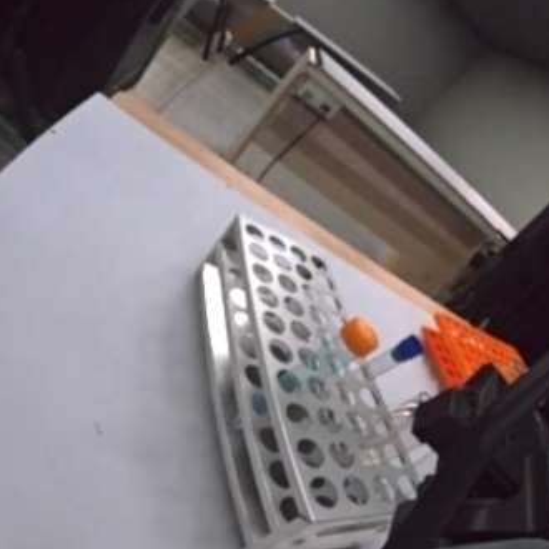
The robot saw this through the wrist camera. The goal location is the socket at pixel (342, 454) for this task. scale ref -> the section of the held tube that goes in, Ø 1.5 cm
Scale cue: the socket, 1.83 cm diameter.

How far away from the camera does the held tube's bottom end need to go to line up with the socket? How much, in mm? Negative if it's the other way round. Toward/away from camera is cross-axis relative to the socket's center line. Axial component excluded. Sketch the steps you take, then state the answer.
Leading end at [362, 458], socket at [342, 454]
Gap along the axis ≈ 17.1 mm
Pushed straight in, it lands at [343, 471]
Its miss has a component of 9.0 px closer to the camera
Scale that way ≈ 1.12 px/mm
Offset = 9.0 / 1.12 = 8.0 mm
Answer: +8.0
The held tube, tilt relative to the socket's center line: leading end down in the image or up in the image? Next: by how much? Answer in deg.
up, 7°
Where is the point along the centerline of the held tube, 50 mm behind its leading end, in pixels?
[437, 421]
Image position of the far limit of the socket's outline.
[350, 449]
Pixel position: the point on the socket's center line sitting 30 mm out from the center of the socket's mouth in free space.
[376, 430]
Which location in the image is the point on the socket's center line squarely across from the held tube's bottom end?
[361, 441]
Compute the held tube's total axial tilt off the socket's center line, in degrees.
8°
